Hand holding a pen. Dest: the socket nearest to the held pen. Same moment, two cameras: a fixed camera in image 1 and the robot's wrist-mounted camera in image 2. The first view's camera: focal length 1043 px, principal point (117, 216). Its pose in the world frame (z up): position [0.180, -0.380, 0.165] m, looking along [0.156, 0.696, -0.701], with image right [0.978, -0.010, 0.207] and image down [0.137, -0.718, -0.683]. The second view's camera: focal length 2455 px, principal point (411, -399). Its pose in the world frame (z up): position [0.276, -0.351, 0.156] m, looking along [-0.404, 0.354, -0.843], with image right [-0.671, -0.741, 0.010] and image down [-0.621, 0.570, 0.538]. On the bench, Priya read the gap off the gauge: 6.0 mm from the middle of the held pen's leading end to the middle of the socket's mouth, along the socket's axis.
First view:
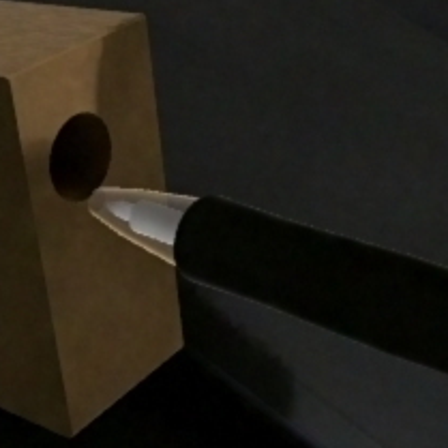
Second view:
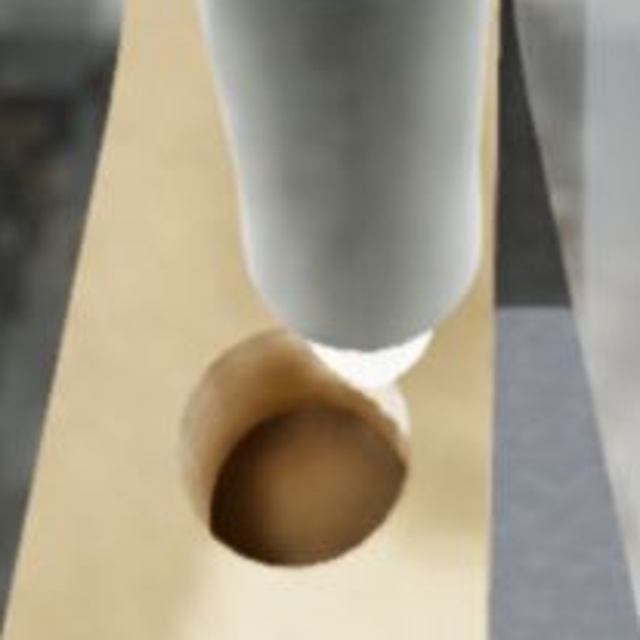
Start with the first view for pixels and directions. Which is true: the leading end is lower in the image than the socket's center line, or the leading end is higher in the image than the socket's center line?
lower
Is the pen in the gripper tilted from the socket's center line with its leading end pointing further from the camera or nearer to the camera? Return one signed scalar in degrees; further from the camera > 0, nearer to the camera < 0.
-2.3
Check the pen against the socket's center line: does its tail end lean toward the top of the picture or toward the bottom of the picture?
down
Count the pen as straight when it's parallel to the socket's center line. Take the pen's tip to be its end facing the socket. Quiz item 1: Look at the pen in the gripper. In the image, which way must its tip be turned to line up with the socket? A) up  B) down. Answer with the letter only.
B
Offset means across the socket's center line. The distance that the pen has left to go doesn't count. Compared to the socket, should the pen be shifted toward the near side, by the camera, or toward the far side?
Toward the far side, 2 mm.
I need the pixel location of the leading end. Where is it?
(96, 200)
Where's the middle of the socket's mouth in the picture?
(81, 157)
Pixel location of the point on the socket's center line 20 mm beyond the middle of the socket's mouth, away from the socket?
(195, 182)
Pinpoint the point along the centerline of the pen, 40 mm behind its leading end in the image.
(362, 291)
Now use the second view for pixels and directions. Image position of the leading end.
(372, 353)
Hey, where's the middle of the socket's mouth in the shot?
(294, 444)
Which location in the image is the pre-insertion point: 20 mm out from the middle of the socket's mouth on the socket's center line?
(270, 358)
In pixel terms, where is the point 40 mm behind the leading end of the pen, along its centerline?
(346, 39)
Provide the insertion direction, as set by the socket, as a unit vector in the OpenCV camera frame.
[0.02, 0.50, 0.86]
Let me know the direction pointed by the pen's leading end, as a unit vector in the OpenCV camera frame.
[0.01, 0.57, 0.82]
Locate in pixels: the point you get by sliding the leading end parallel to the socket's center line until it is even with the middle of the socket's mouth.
(375, 379)
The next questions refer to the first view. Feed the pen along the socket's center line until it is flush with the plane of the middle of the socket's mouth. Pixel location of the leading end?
(64, 192)
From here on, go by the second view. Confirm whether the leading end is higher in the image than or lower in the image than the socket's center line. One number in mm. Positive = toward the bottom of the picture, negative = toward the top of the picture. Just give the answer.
-3
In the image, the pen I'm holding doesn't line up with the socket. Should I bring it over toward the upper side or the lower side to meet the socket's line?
lower
